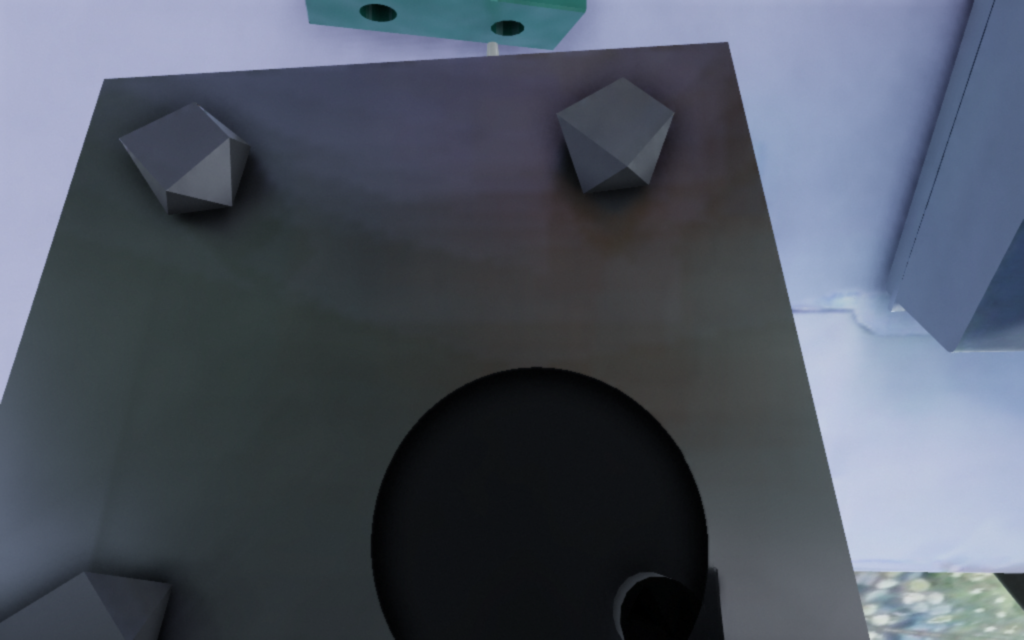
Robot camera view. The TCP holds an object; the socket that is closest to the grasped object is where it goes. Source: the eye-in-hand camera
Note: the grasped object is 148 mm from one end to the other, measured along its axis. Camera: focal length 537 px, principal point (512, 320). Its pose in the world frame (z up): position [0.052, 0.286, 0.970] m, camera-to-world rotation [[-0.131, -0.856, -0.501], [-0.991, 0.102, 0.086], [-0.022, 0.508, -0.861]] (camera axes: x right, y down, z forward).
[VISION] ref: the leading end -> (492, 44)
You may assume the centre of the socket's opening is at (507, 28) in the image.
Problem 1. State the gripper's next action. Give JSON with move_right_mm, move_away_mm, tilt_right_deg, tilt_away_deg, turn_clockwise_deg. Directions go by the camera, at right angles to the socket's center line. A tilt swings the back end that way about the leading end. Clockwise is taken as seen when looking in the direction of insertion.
{"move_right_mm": 3.0, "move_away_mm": 0.0, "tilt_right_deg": -2, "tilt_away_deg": 6, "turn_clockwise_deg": 0}

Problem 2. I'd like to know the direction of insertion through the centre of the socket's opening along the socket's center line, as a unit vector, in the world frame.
[0.89, -0.09, -0.44]

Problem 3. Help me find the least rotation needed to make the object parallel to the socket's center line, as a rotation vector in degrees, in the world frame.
[-1, -5, -2]

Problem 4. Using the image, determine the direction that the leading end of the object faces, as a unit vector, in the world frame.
[0.85, -0.06, -0.52]

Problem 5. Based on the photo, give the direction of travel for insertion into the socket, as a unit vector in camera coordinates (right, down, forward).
[-0.01, -1.00, -0.08]

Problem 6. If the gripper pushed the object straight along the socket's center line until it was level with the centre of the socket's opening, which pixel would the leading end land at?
(492, 28)

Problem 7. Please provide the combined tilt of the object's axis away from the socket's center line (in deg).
6
